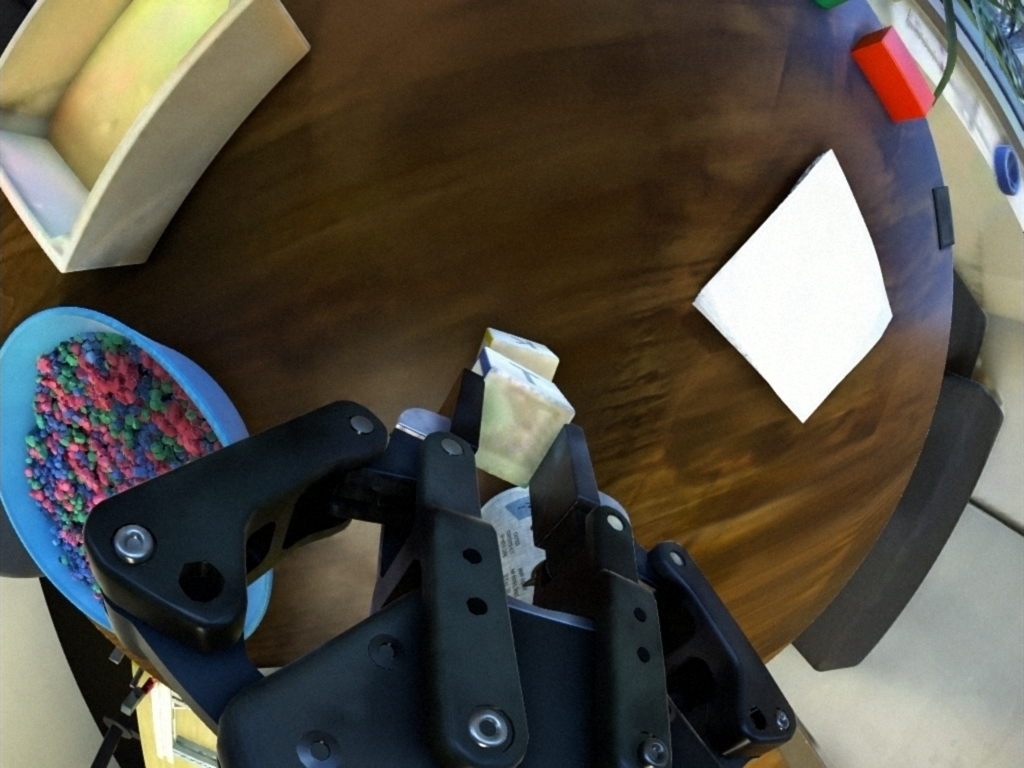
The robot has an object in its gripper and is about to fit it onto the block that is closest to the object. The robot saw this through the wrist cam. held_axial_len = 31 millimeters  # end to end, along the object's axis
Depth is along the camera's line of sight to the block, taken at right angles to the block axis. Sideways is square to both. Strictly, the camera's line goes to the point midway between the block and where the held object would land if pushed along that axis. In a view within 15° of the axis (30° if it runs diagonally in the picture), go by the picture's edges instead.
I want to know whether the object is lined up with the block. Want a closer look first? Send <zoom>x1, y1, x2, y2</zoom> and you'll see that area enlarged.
<zoom>390, 270, 600, 480</zoom>
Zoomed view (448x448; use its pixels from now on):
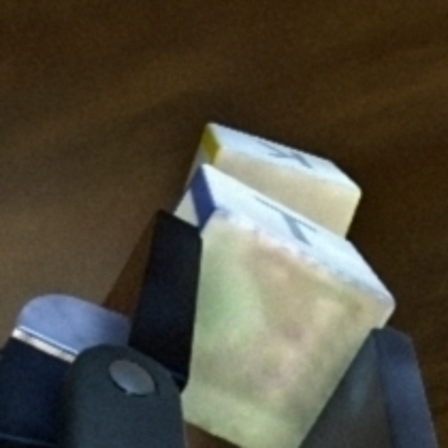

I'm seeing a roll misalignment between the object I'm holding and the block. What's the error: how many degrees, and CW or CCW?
11° CW

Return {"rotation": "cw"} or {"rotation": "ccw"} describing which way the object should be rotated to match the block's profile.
{"rotation": "ccw"}

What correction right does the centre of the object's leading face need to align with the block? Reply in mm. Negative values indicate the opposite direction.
8.4

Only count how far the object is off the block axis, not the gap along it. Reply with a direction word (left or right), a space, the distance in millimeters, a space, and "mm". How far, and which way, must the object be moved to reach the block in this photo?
right 8.4 mm

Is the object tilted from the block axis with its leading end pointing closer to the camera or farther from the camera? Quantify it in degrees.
0°

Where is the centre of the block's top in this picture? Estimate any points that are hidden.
(267, 239)

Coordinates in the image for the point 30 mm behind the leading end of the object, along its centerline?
(256, 342)

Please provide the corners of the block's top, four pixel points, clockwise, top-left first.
(219, 142), (364, 190), (312, 328), (170, 288)

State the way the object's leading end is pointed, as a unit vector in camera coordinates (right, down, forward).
[-0.13, -0.27, 0.95]

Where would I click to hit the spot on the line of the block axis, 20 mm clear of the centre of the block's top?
(284, 270)

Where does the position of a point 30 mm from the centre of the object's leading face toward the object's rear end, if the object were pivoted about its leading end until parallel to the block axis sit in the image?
(258, 342)

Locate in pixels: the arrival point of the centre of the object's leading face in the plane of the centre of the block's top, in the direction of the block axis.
(220, 242)

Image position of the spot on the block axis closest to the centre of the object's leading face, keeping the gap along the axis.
(286, 273)
